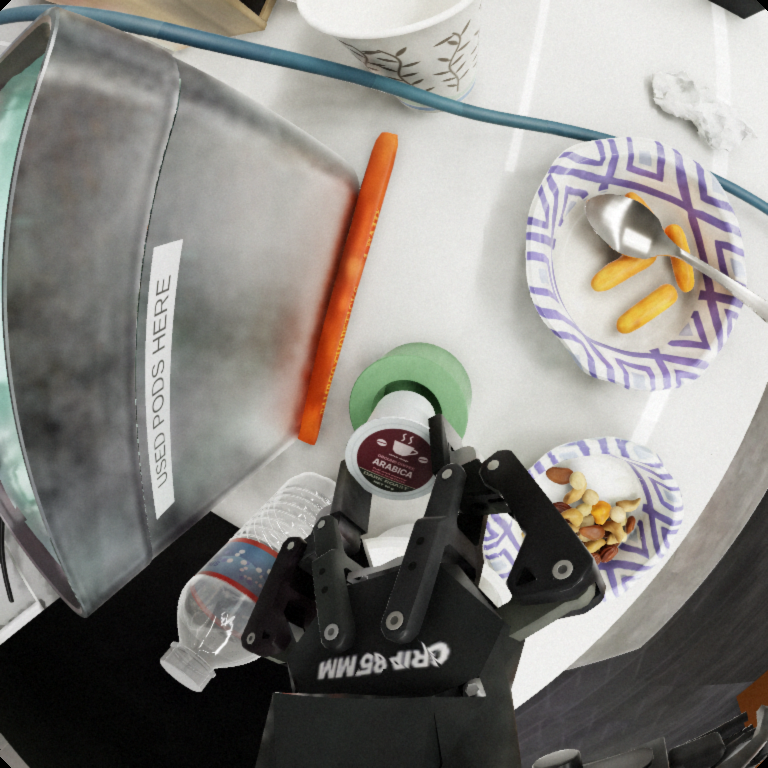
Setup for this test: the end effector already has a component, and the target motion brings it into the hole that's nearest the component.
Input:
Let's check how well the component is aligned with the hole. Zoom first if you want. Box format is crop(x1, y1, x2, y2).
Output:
crop(310, 320, 460, 470)
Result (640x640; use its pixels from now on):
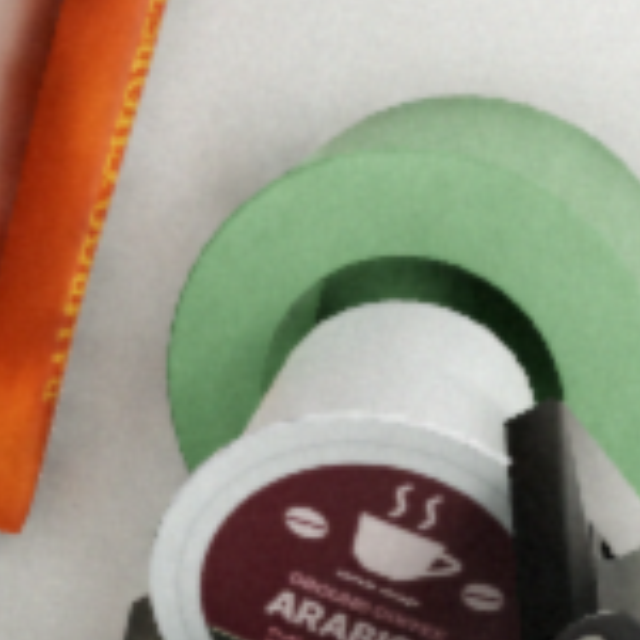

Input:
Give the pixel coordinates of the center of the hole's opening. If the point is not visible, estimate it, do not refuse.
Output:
[410, 405]

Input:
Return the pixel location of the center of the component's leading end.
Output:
[404, 415]

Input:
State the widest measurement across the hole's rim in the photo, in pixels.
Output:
311 px

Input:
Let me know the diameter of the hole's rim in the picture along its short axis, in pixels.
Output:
282 px

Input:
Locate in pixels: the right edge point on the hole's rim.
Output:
[564, 421]

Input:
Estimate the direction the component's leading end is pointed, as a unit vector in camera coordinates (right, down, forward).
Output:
[0.14, -0.41, 0.90]

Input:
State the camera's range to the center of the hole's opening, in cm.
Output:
22.0 cm

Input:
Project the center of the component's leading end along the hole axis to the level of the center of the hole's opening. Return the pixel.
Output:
[410, 406]

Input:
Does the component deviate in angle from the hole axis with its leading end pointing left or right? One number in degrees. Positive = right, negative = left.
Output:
-8

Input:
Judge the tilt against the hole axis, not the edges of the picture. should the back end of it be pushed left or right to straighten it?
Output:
left

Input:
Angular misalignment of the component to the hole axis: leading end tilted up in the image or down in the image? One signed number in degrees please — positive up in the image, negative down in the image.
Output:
8

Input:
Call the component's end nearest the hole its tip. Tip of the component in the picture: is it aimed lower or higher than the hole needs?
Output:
higher
